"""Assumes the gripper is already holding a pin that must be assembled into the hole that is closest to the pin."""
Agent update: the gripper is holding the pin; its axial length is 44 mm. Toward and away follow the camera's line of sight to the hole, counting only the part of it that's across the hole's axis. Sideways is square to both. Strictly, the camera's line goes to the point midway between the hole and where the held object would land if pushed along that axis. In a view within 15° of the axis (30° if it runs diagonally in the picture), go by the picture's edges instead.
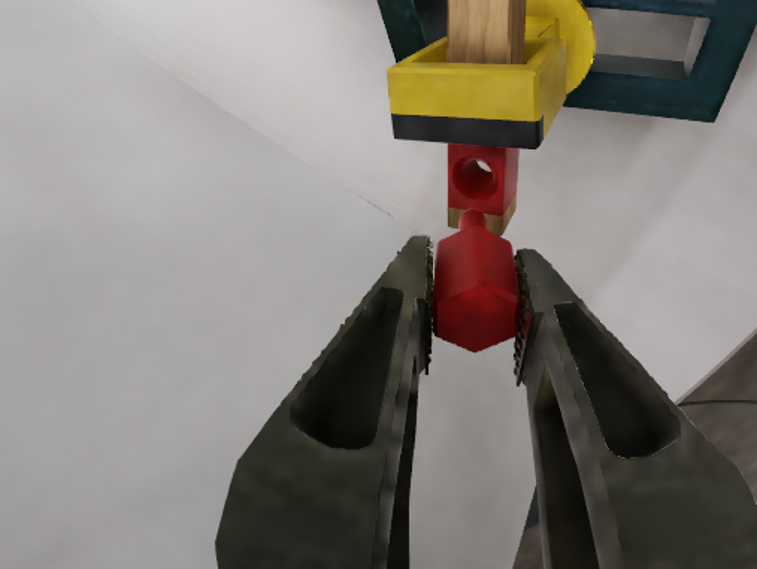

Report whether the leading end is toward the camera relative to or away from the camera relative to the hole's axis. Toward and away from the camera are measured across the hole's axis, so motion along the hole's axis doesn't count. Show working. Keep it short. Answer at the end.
Leading end at (472, 212), hole at (474, 178)
Gap along the axis ≈ 3.4 mm
Pushed straight in, it lands at (476, 206)
Its miss has a component of 21.8 px away from the camera
Scale that way ≈ 3.19 px/mm
Offset = 21.8 / 3.19 = 6.8 mm
=> Away

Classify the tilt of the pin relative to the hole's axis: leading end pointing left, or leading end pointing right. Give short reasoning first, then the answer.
Leading end at (472, 212)
30 mm back along its center line: (474, 279)
If it were straight, that would be at (429, 277)
The difference has a component of 37.8 px right
At about 4.61 px/mm, that's 37.8 / 4.61 = 8.2 mm
Its back end leans asin(8.2 / 30) = 16° that way, so its leading end points left
=> Left

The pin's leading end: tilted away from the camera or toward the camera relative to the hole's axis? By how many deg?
11° away

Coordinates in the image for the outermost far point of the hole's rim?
(464, 193)

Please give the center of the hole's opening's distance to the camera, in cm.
14.5 cm

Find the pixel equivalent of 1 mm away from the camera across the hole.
3.3

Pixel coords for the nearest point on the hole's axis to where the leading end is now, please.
(470, 184)
